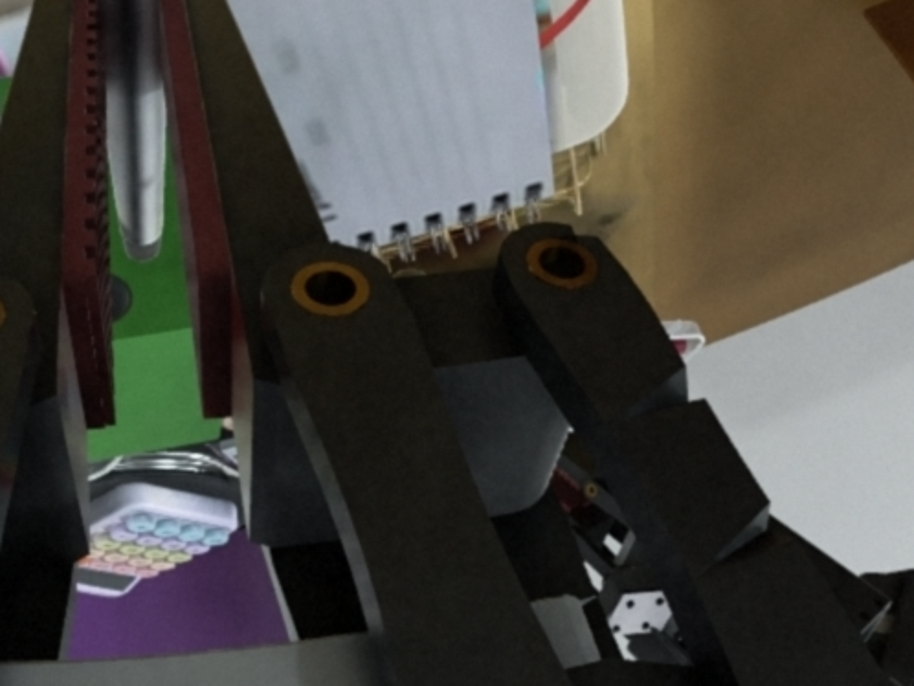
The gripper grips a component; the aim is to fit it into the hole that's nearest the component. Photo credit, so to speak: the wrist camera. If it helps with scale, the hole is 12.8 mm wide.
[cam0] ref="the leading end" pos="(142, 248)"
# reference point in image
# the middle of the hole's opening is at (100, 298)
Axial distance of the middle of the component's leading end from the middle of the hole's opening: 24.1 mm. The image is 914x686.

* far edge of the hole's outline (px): (100, 275)
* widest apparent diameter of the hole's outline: 57 px
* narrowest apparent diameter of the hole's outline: 46 px
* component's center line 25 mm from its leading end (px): (137, 174)
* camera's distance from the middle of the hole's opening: 21.6 cm
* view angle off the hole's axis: 34°
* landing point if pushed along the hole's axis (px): (140, 312)
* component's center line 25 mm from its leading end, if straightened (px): (145, 166)

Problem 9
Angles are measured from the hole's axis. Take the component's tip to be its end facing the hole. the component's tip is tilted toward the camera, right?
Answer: no

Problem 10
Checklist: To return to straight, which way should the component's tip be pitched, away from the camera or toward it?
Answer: The tip should be pitched 4° toward the camera.

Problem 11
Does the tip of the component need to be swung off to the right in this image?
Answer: No.

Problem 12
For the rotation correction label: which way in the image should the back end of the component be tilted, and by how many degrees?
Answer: Right, 3°

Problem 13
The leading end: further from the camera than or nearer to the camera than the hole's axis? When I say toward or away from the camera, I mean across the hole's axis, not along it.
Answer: nearer

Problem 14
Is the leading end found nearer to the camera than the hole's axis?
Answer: yes
